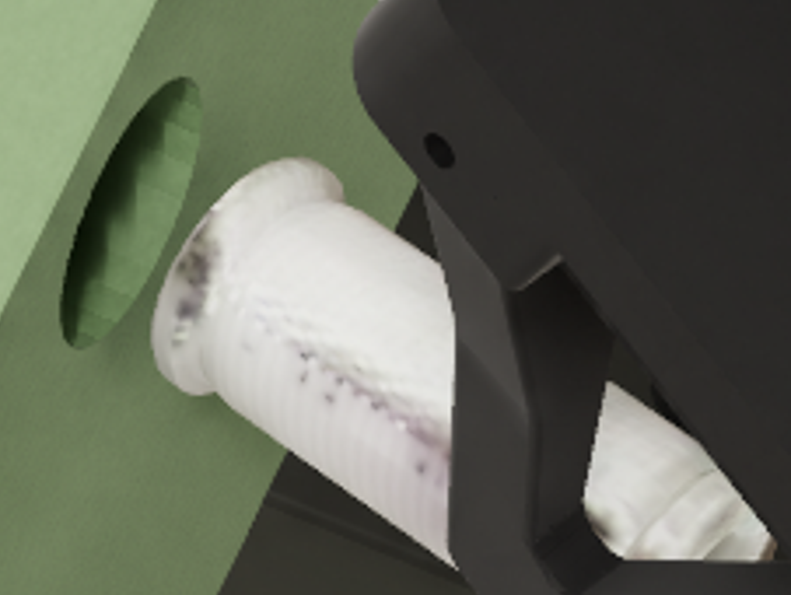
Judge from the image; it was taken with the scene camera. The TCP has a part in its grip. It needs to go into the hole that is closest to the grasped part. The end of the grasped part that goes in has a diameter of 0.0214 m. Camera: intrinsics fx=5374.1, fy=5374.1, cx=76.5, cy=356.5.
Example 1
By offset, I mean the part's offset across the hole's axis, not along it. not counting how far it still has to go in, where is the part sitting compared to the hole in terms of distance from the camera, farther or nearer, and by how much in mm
farther, 15.5 mm
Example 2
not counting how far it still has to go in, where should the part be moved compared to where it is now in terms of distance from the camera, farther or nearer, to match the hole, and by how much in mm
nearer, 15.5 mm
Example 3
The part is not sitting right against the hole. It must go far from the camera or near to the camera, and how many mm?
Near to the camera, by 15.5 mm.
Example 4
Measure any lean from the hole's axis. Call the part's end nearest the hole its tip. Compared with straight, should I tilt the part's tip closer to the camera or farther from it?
Closer to the camera.
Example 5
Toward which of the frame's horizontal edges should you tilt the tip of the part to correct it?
Toward the bottom edge
